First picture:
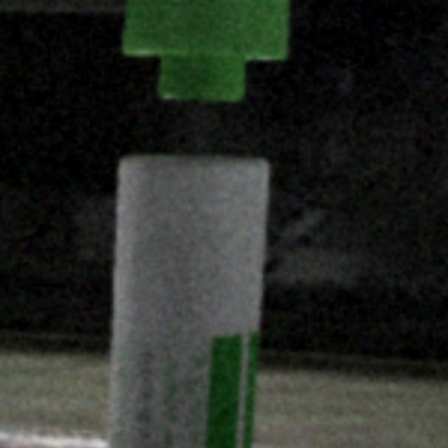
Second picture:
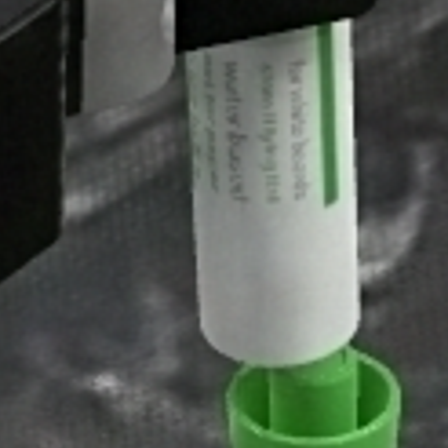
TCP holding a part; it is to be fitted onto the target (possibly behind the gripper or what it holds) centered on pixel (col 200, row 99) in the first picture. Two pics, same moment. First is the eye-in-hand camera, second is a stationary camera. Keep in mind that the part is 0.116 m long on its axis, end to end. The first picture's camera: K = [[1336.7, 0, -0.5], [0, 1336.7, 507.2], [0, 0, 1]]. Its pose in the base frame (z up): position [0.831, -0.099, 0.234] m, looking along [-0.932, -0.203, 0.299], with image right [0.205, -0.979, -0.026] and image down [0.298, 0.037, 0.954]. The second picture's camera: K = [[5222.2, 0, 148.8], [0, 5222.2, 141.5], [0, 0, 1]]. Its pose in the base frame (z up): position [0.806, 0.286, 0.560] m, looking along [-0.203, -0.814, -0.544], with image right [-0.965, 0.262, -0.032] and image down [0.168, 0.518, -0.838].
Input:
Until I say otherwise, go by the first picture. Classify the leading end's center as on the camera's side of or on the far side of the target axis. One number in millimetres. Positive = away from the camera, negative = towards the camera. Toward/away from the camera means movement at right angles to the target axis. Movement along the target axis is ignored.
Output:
-4
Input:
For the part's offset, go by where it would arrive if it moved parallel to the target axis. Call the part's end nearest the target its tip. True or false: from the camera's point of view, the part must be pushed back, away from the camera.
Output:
True
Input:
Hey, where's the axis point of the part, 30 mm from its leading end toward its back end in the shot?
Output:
(181, 416)
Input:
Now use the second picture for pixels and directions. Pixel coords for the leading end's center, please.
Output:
(279, 324)
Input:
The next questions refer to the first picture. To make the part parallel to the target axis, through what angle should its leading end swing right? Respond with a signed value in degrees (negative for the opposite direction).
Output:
1
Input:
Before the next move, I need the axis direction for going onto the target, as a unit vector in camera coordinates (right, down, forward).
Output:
[0.03, -0.95, -0.30]
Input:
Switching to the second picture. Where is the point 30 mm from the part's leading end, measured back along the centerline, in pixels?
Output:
(268, 85)
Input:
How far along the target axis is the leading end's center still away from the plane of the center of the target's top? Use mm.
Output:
6 mm
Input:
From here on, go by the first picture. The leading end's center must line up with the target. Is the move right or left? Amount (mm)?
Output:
0 mm
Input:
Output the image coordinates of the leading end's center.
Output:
(194, 157)
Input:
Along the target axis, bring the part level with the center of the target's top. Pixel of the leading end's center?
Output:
(198, 99)
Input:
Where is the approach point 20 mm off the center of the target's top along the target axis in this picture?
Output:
(188, 274)
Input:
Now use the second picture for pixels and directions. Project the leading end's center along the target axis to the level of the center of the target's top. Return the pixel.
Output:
(281, 372)
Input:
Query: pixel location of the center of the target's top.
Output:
(313, 356)
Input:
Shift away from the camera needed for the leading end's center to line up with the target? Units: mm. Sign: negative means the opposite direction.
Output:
3
